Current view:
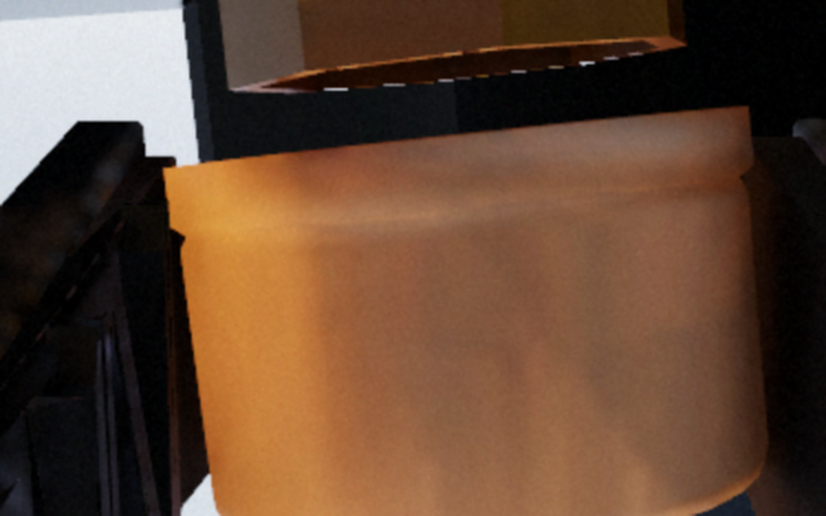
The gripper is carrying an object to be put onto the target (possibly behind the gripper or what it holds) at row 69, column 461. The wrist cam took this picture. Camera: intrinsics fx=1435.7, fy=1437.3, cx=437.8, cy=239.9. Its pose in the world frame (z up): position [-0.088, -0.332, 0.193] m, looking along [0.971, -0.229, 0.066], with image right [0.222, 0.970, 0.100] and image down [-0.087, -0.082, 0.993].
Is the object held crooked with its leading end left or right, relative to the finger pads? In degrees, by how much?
left, 6°
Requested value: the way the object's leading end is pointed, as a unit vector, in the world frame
[0.01, -0.01, -1.00]
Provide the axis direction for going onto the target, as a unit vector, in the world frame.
[0.00, 0.00, -1.00]
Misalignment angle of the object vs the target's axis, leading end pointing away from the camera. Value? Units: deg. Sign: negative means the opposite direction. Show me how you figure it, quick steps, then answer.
Leading end at (454, 138)
10 mm back along its center line: (474, 323)
If it were straight, that would be at (472, 323)
The difference has a component of 0.2 px closer to the camera
At about 2.33 px/mm, that's 0.2 / 2.33 = 0.1 mm
Its tail end leans asin(0.1 / 10) = 1° that way, so its leading end points farther from the camera
So: 1
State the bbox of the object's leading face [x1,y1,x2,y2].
[163, 106, 747, 169]
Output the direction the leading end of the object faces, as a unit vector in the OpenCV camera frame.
[-0.11, -0.99, -0.06]
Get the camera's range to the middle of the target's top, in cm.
8.0 cm
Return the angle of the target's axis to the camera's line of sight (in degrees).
87°
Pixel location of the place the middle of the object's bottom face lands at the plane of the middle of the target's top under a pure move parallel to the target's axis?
(447, 68)
